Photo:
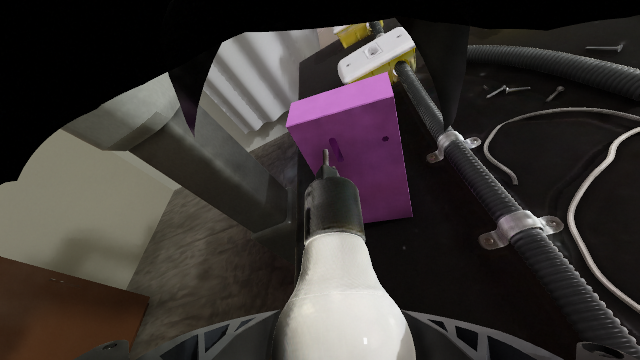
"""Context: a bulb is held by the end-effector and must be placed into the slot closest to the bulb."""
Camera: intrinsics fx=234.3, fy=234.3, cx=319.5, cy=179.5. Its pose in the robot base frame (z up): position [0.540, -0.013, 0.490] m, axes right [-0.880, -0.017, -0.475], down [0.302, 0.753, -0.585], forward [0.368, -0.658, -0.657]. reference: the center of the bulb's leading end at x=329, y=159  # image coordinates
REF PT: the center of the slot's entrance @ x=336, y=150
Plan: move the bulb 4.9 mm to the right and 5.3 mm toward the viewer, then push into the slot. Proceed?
Not yet. Swing the bulb's tail end 5° to the left and 2° toward the viewer, pivoting on its leading end. Then make that move, and guide it straight in.

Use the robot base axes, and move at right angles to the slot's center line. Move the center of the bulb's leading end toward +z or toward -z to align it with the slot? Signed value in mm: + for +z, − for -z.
2.5

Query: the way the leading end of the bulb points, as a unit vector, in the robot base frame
[0.01, -1.00, 0.07]

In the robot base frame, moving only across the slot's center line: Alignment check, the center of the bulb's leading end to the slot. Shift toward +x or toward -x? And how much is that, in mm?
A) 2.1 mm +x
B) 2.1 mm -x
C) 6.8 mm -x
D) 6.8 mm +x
C

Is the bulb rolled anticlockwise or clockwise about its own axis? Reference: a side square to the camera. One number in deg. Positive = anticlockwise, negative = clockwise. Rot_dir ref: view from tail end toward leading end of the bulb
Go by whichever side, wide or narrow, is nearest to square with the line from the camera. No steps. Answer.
15

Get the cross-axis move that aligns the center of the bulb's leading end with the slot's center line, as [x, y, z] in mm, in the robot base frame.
[-6.8, 0.3, 2.5]

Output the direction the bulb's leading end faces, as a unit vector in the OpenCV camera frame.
[-0.03, -0.79, 0.61]

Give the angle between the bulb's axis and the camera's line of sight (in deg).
47°

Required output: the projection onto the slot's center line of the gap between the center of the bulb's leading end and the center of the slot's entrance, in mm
3.5 mm

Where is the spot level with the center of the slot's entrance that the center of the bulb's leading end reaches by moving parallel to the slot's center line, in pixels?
x=329, y=155

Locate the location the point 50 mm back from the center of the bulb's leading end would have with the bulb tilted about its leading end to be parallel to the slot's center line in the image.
x=326, y=221
